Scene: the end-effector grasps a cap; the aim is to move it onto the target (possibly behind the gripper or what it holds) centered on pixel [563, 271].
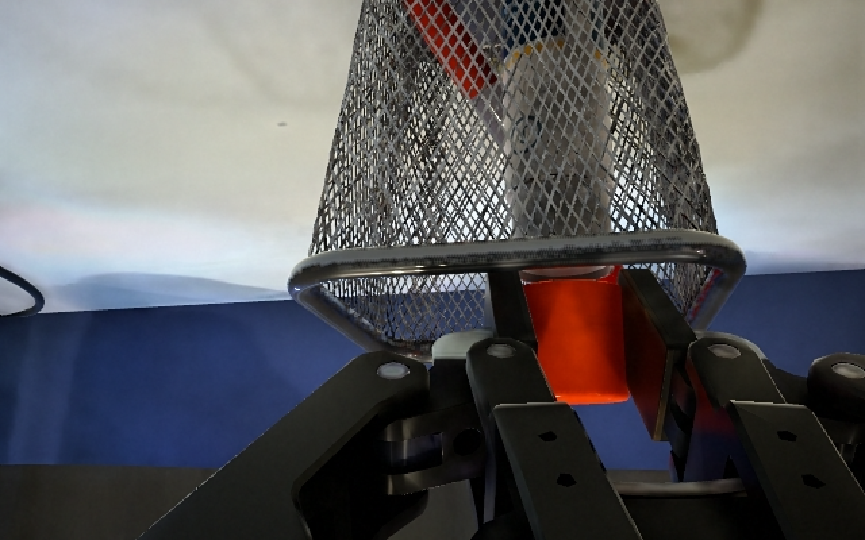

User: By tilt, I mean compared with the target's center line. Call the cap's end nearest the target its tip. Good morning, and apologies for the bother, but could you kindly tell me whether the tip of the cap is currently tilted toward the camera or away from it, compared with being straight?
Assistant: Toward

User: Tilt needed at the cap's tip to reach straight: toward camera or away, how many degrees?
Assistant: Away, 4°

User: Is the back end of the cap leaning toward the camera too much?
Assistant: No
